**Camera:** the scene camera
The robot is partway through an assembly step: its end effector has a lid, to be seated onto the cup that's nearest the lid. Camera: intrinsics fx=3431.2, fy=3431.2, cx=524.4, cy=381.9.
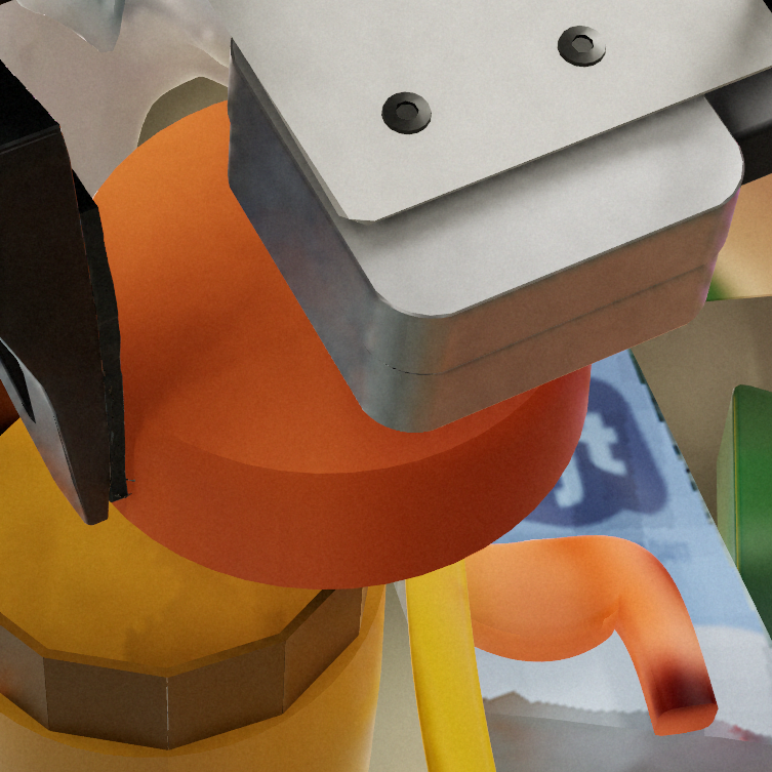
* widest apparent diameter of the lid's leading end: 524 px
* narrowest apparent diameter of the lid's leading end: 406 px
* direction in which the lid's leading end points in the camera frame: [-0.04, 0.62, 0.78]
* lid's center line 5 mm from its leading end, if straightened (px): (328, 360)
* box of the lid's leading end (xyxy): [65, 187, 588, 594]
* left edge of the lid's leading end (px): (64, 383)
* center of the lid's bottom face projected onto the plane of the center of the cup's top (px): (324, 442)
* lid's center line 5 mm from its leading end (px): (327, 358)
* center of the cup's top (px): (151, 473)
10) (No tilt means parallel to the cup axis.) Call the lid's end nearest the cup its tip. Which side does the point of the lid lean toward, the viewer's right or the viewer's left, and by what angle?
The viewer's right, 2°
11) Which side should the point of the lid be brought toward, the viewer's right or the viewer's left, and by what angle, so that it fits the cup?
The viewer's left, 2°
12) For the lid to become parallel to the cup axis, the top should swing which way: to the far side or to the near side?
near side
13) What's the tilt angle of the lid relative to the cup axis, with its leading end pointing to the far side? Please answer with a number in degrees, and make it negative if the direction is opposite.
-5
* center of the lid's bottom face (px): (327, 381)
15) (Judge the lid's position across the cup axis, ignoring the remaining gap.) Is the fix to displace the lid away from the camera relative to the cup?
No
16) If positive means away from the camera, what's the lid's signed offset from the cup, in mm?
+5 mm
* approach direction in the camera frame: [-0.07, 0.55, 0.83]
